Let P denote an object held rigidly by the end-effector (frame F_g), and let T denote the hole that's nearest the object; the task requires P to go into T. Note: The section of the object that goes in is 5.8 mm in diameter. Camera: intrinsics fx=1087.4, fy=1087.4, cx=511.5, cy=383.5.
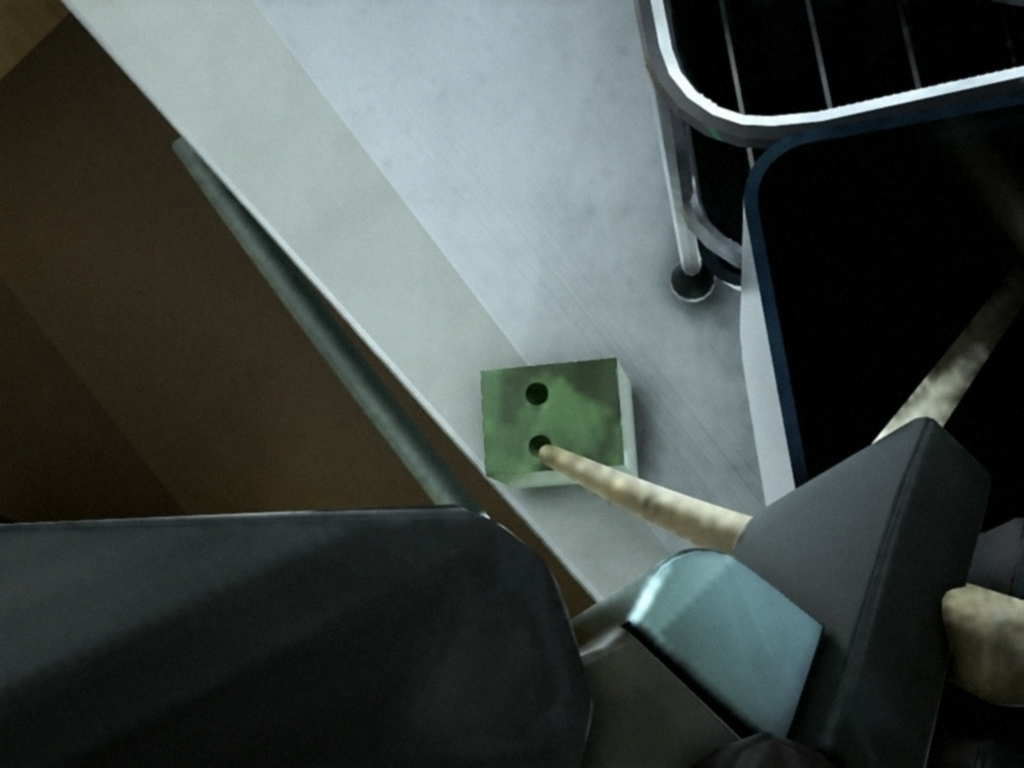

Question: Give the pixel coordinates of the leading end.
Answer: (547, 454)
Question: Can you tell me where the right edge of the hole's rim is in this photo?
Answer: (551, 446)
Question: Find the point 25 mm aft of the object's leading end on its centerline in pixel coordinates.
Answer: (559, 459)
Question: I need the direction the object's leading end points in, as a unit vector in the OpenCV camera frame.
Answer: [-0.09, 0.01, 1.00]
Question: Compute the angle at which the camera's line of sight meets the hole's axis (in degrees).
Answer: 12.2
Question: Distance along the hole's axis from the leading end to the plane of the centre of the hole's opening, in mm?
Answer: Can't tell exactly when looking along the axis: about 0 to 30 mm. A look from the side would help.
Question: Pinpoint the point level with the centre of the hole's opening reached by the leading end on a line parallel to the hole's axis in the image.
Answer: (548, 455)
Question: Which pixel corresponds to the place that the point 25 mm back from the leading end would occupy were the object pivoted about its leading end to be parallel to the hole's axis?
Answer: (531, 443)
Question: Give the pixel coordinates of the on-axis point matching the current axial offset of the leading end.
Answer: (538, 445)
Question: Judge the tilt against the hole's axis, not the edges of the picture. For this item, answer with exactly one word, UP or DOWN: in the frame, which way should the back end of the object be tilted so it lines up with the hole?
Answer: UP
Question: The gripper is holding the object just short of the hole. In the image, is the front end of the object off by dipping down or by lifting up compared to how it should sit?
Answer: up
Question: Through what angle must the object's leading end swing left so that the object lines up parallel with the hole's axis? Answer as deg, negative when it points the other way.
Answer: -16.6
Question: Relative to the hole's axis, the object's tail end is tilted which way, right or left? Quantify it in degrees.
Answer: 16.6° right
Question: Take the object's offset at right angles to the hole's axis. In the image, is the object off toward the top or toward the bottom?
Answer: Bottom
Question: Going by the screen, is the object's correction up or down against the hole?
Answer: The correction is up on the screen.
